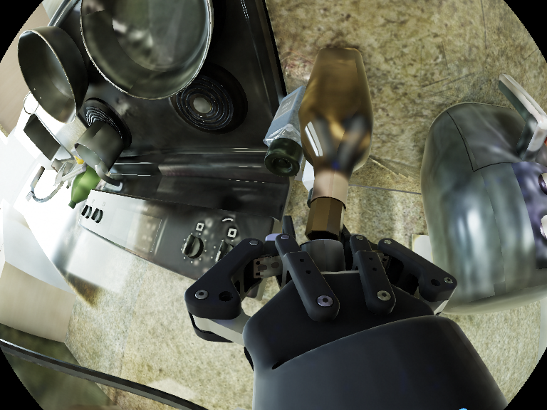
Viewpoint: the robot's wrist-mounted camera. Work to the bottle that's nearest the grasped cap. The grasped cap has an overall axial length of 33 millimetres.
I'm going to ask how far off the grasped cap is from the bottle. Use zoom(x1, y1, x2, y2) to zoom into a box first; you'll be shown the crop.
zoom(280, 180, 380, 280)
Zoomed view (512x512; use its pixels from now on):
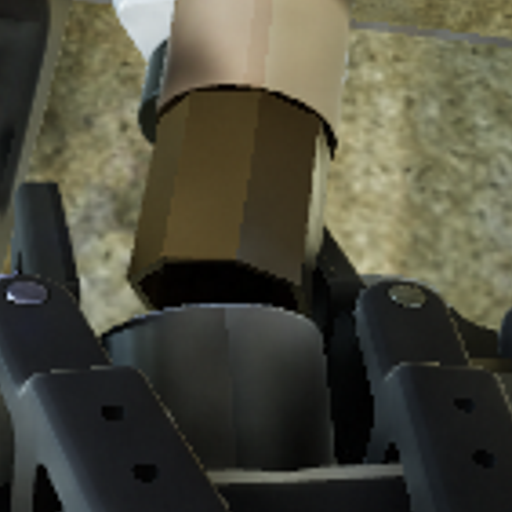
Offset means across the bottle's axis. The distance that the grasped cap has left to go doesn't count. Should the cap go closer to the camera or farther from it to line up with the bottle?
Farther
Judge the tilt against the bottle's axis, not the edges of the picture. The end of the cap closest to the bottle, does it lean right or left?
It leans left.
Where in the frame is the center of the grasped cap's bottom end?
[203, 343]
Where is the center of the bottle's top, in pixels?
[219, 298]
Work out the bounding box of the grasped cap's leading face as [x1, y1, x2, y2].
[84, 298, 321, 380]
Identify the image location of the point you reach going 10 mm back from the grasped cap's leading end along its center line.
[208, 418]
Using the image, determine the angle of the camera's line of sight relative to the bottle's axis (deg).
67
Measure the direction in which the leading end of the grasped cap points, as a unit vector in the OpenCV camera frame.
[0.02, -0.86, 0.52]
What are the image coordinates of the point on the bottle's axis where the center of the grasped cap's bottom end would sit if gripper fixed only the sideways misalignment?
[210, 353]
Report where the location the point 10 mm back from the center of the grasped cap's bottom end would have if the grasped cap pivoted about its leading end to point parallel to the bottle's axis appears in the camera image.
[189, 417]
